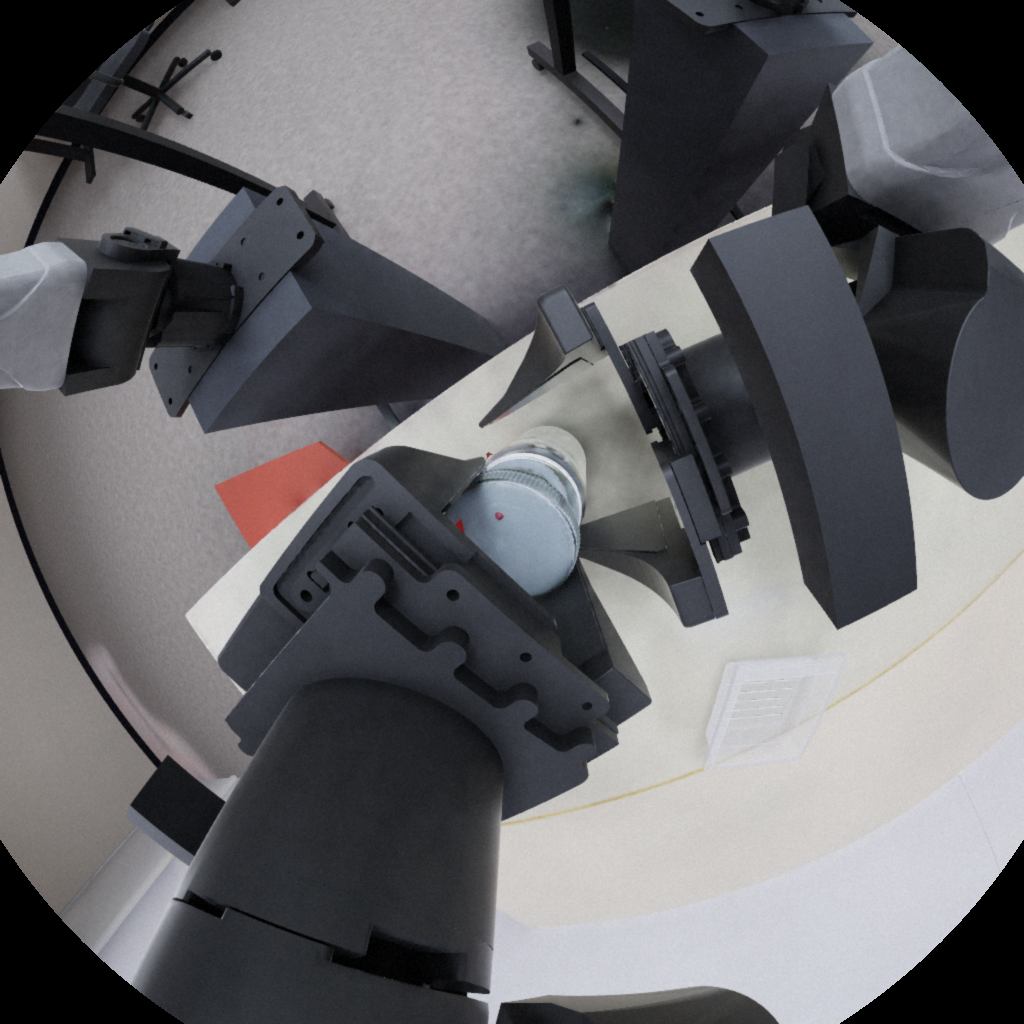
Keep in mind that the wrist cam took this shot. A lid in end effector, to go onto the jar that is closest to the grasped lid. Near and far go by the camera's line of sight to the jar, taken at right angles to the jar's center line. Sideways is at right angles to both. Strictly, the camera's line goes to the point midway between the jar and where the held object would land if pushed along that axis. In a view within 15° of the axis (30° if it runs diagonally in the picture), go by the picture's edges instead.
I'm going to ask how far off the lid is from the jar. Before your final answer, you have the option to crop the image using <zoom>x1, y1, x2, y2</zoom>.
<zoom>430, 380, 670, 620</zoom>
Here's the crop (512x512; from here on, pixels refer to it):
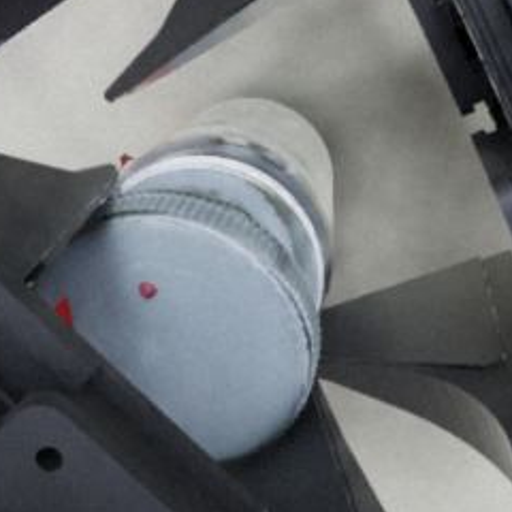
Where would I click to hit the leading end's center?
(177, 323)
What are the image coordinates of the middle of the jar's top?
(198, 283)
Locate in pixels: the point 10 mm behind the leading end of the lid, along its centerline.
(162, 351)
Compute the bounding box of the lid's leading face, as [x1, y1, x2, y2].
[43, 188, 321, 440]
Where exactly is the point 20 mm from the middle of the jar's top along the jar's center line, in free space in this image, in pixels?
(180, 319)
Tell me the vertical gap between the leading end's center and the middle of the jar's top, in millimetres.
6.7
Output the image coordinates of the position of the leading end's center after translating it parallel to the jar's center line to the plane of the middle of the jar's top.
(183, 311)
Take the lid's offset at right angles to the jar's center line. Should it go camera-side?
Yes.
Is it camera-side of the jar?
No.
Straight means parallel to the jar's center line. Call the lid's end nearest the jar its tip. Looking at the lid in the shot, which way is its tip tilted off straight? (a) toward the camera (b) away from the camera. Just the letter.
a
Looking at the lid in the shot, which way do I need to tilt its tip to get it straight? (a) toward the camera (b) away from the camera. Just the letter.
b
